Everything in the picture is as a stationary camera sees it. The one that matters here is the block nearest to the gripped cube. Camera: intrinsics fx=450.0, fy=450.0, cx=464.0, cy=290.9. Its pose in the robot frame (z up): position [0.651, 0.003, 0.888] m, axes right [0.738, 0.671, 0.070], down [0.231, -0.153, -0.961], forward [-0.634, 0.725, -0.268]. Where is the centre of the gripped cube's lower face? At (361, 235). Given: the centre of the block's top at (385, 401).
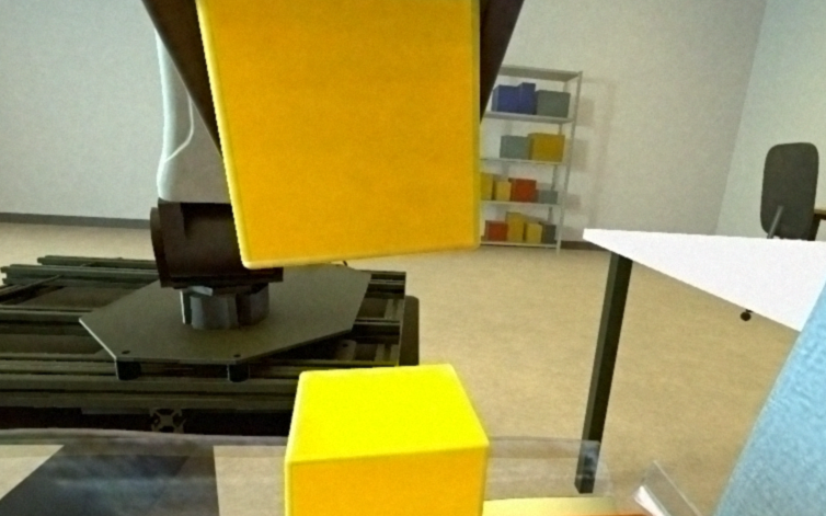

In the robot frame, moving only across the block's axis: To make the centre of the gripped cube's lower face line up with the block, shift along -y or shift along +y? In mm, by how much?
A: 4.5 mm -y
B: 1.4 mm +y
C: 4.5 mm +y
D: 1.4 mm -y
C
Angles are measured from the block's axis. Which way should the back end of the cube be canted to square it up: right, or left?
It should be canted right.
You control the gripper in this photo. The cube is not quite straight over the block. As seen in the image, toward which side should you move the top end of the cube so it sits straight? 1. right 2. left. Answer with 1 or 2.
1
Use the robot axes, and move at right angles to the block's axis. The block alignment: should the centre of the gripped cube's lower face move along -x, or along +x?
+x
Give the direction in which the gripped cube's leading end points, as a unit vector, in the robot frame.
[0.02, 0.11, -0.99]
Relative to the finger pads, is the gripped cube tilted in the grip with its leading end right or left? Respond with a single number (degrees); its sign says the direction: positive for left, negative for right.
0.1
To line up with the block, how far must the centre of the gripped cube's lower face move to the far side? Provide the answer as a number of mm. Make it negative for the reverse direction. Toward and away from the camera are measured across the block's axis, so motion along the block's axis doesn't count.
1.9
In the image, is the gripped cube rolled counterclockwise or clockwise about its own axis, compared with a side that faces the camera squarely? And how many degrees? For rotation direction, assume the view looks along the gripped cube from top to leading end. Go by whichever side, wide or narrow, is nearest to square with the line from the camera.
3.2 deg counterclockwise
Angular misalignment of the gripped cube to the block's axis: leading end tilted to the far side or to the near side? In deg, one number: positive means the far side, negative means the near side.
2.8
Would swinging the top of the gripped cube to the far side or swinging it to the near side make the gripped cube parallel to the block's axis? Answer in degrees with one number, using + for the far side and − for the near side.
2.8
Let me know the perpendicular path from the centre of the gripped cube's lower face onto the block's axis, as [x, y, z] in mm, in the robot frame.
[1.1, 4.5, 0.0]
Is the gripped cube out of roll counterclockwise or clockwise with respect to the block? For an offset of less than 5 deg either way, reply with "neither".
neither
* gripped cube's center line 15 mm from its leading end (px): (352, 131)
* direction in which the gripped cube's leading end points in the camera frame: [0.02, 0.94, 0.33]
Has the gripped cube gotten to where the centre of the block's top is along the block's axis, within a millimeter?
no
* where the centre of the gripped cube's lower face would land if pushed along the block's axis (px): (360, 407)
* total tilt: 6.3 deg
